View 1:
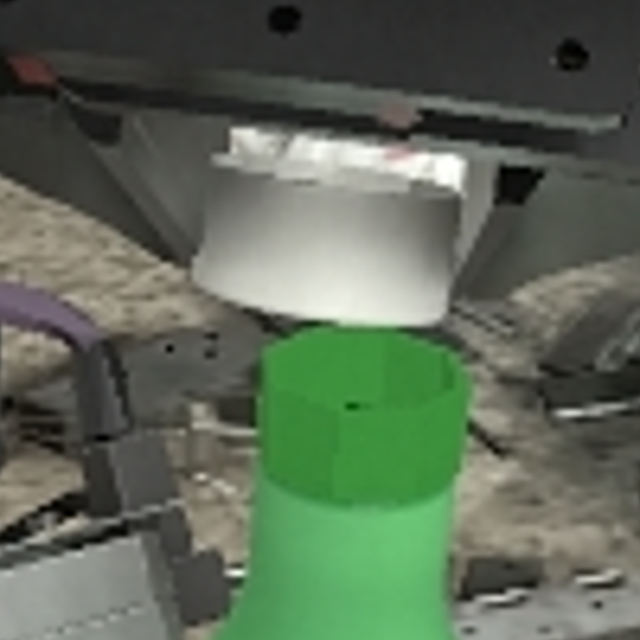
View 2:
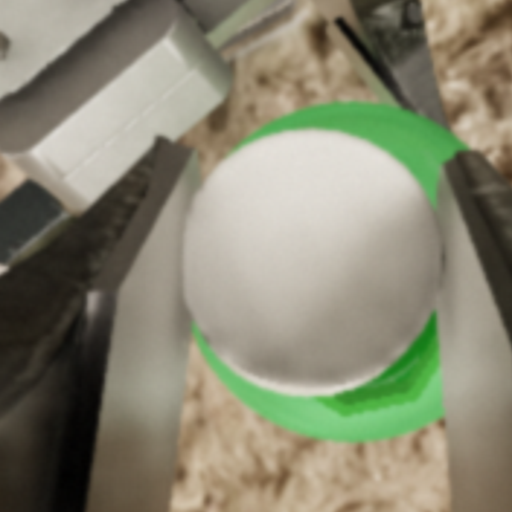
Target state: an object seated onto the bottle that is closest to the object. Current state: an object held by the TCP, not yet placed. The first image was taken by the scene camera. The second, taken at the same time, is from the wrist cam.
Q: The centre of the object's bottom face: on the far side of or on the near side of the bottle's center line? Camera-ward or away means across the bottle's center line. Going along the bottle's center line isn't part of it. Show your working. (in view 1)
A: Leading end at (317, 300), bottle at (366, 367)
Gap along the axis ≈ 5.1 mm
Pushed straight on, it lands at (314, 340)
Its miss has a component of 22.8 px to the far side
Scale that way ≈ 3.5 px/mm
Offset = 22.8 / 3.5 = 6.5 mm
Answer: far side
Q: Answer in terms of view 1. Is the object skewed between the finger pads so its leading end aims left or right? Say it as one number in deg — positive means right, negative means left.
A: -1
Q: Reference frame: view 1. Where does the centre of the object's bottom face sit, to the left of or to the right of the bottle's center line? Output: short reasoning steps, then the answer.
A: Leading end at (317, 300), bottle at (366, 367)
Gap along the axis ≈ 5.1 mm
Pushed straight on, it lands at (314, 340)
Its miss has a component of 54.0 px left
Scale that way ≈ 8.6 px/mm
Offset = 54.0 / 8.6 = 6.3 mm
Answer: left
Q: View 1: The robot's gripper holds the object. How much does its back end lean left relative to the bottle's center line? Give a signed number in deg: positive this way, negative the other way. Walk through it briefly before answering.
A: Leading end at (317, 300)
10 mm back along its center line: (329, 215)
If it were straight, that would be at (324, 219)
The difference has a component of 5.2 px right
At about 8.67 px/mm, that's 5.2 / 8.67 = 0.6 mm
Its back end leans asin(0.6 / 10) = 3° that way, so its leading end points left
Answer: -3
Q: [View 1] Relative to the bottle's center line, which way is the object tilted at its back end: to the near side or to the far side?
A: far side
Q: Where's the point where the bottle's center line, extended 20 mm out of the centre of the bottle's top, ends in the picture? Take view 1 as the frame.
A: (381, 202)
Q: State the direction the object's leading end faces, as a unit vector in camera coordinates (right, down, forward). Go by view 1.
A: [-0.14, 0.98, 0.17]
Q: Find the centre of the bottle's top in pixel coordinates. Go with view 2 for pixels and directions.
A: (361, 322)
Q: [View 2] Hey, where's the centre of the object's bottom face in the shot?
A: (308, 276)
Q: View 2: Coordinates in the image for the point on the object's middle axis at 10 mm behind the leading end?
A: (310, 262)
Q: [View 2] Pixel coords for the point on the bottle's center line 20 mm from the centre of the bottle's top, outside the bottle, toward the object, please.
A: (363, 341)
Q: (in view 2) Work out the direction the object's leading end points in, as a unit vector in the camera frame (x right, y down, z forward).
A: [-0.02, 0.39, 0.92]
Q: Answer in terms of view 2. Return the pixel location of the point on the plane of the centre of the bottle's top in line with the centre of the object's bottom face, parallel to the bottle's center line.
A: (309, 274)
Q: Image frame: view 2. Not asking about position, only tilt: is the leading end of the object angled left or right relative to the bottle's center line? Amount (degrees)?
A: left, 3°
